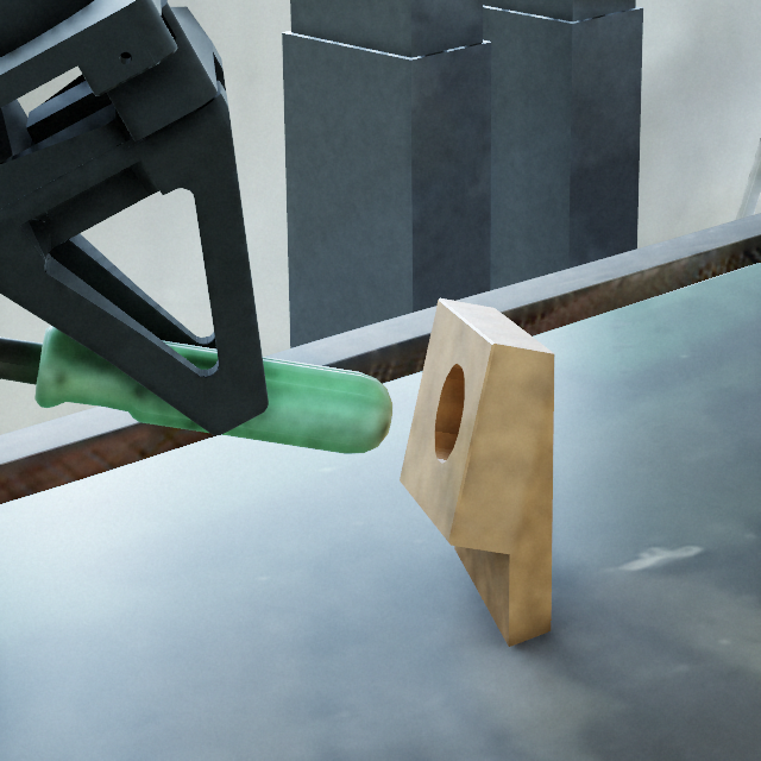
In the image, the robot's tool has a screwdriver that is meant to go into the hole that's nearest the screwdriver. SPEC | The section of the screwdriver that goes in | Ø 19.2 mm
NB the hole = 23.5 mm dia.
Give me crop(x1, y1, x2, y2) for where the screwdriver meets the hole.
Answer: crop(240, 300, 540, 600)
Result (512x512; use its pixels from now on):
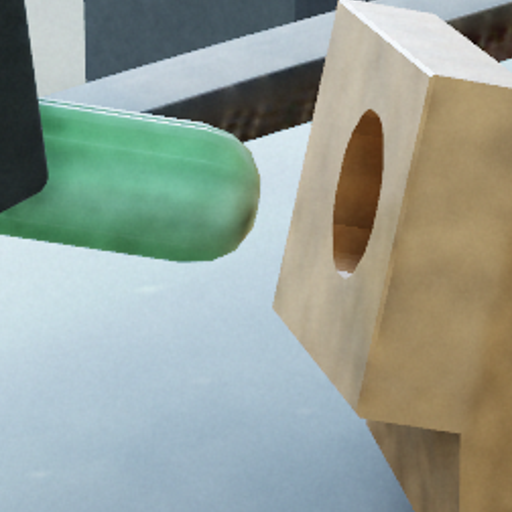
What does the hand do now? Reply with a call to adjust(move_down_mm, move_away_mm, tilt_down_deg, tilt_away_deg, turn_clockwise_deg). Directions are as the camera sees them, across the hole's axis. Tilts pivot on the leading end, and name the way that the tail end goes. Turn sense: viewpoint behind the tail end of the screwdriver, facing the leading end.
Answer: adjust(-3.6, -0.8, -1, -4, 0)
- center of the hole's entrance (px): (357, 193)
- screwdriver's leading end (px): (257, 203)
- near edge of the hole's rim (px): (379, 196)
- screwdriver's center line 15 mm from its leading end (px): (150, 186)
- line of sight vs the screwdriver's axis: 81 degrees
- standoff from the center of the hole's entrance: 13.7 mm
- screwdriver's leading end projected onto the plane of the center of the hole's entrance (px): (351, 218)
